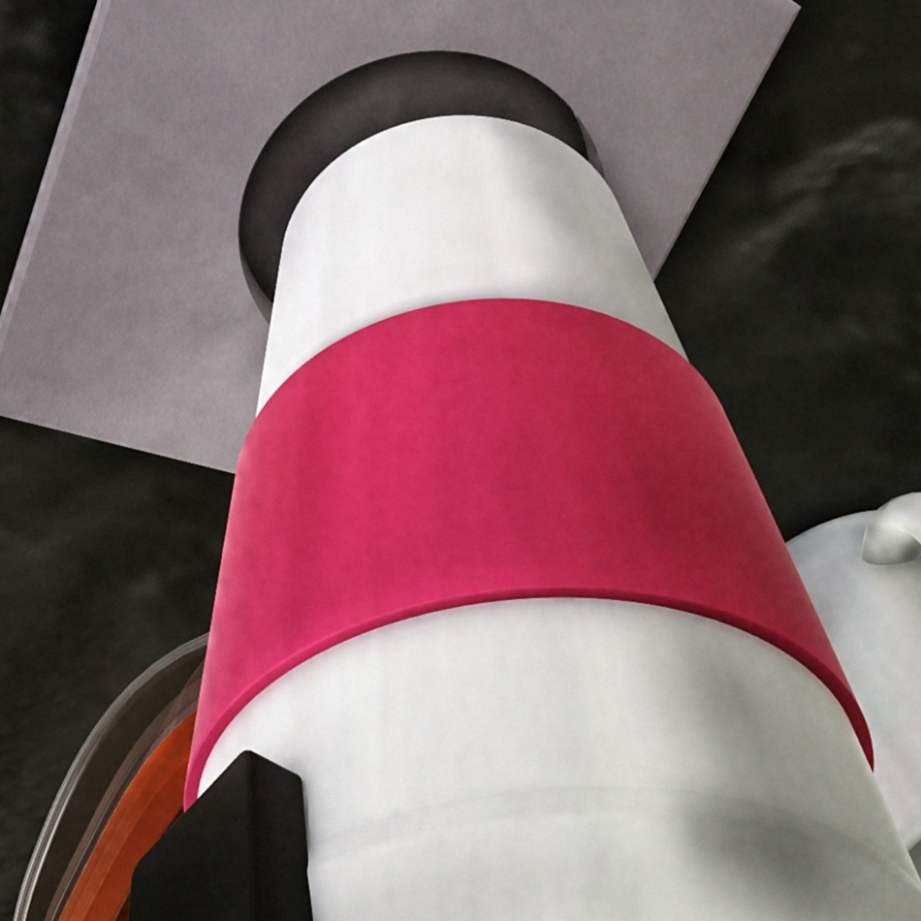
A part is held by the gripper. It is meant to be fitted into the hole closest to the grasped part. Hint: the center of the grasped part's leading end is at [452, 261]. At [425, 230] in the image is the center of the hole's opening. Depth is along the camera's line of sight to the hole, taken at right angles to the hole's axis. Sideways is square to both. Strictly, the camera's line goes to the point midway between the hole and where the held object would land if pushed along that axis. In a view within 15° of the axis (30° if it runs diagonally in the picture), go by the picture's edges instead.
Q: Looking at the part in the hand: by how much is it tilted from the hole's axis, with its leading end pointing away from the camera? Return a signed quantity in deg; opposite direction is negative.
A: -6.0
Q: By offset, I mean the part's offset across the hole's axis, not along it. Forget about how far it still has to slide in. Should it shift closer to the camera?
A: Yes
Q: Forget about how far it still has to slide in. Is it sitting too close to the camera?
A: No
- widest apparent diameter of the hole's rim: 374 px
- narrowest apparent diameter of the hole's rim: 330 px
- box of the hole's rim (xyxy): [239, 51, 607, 388]
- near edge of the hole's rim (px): [359, 66]
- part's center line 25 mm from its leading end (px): [463, 341]
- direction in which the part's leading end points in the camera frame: [-0.01, -0.60, 0.80]
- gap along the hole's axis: 7 mm
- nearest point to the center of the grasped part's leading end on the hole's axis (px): [431, 246]
